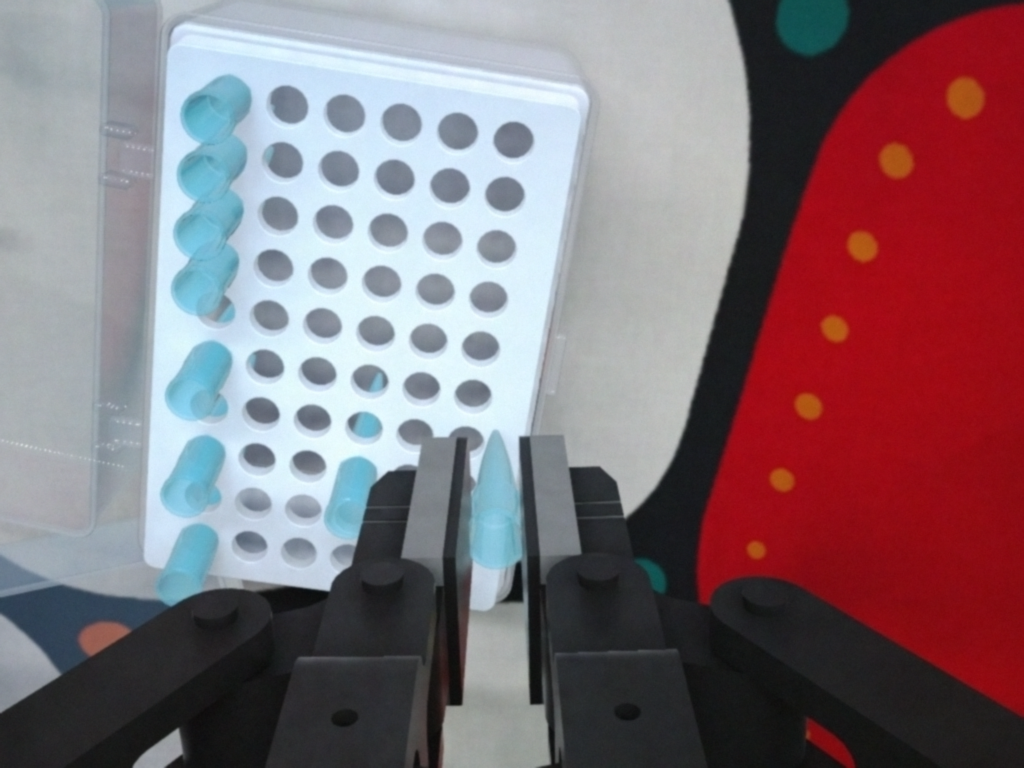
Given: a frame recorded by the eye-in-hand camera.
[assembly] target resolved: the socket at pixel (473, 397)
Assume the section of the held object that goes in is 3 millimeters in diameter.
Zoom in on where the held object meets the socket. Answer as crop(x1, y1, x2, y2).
crop(370, 360, 600, 590)
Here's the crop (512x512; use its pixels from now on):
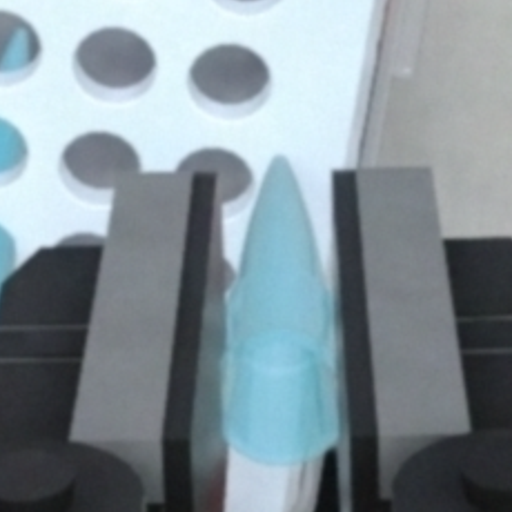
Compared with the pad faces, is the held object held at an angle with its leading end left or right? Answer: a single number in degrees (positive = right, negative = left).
-0.6
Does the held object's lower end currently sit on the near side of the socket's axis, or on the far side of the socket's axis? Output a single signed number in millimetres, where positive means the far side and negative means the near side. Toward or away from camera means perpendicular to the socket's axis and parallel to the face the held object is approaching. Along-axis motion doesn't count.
7
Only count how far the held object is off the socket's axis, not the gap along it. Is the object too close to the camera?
No.
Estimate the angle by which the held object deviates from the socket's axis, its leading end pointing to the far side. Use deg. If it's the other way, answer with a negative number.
12.5
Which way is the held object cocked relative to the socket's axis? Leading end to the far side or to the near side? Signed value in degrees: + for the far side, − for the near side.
12.5
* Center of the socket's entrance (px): (229, 83)
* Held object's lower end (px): (279, 162)
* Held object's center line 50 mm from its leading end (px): (280, 313)
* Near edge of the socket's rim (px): (230, 45)
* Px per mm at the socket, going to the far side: 10.0
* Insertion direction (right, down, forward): [0.00, -0.39, 0.92]
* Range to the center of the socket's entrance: 24.8 cm
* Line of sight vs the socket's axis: 23.6°
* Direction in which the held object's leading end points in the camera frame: [-0.01, -0.18, 0.98]
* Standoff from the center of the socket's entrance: 3 mm
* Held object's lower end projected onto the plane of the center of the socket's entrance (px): (280, 150)
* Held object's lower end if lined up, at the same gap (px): (228, 94)
